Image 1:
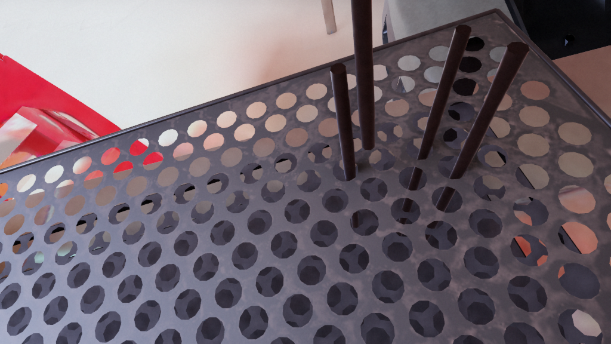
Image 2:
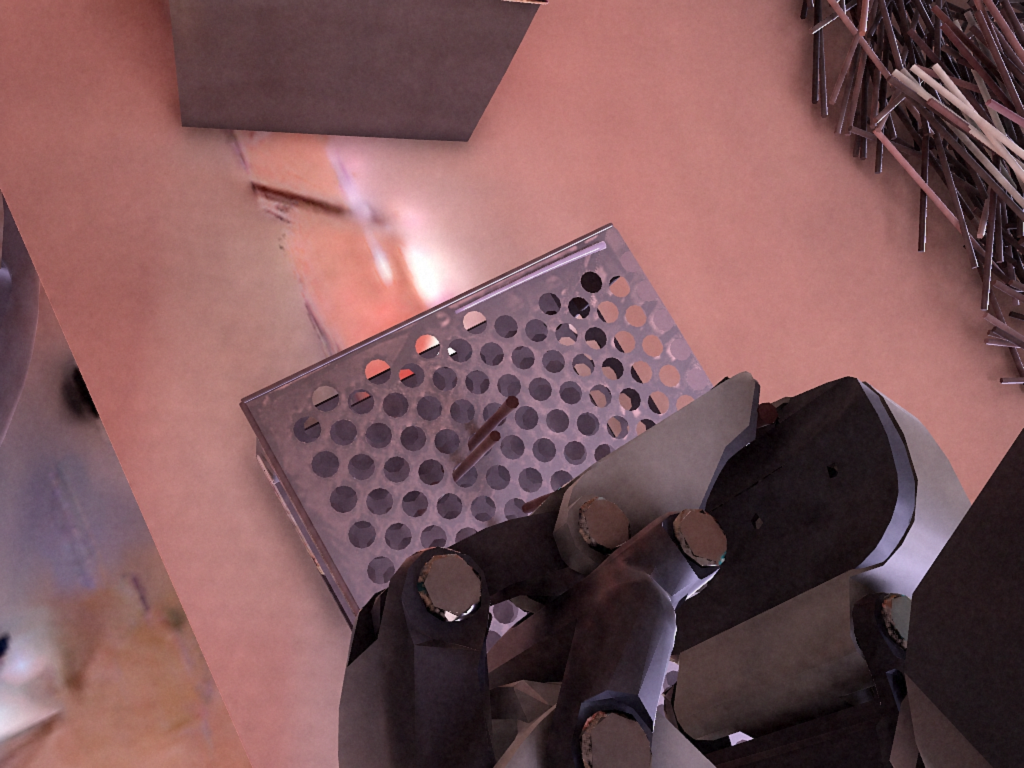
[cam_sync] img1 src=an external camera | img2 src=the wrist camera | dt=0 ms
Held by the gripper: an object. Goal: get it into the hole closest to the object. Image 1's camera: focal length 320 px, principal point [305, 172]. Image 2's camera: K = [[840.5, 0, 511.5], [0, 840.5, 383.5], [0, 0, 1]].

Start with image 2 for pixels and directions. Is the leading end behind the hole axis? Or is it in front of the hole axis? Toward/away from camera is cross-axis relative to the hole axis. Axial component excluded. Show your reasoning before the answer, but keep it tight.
Image 2: leading end at [527, 508], hole at [516, 511]
Image 1: leading end at [368, 144], hole at [373, 189]
Let g be the gap along the axis, d the offset away from image 2's camera, and s the offset downward in image 2
s ≈ 0.5 mm
In image 2 it looks 3.2 mm out along the axis: 0.31 g + 0.95 d = 3.2
In image 1 it looks 11.2 mm out along the axis: 0.45 g - 0.88 d - 0.13 s = 11.2
Solving: g = 19.3 mm, d = -2.9 mm
Answer: in front
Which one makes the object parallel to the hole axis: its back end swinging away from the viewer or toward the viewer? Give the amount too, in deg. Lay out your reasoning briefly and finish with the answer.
If it were straight, the object would be seen about 19° from end-on
It's seen about 21° from end-on
Its back end leans 21 - 19 = 2° away from the viewer, so its leading end points toward the viewer
Answer: toward, 2 degrees
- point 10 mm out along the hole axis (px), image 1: [373, 172]
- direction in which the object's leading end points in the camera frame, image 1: [0.19, 0.47, 0.86]
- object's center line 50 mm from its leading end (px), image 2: [597, 480]
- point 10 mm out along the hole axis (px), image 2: [526, 507]
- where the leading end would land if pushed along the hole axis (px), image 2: [508, 515]
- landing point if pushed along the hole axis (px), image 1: [370, 181]
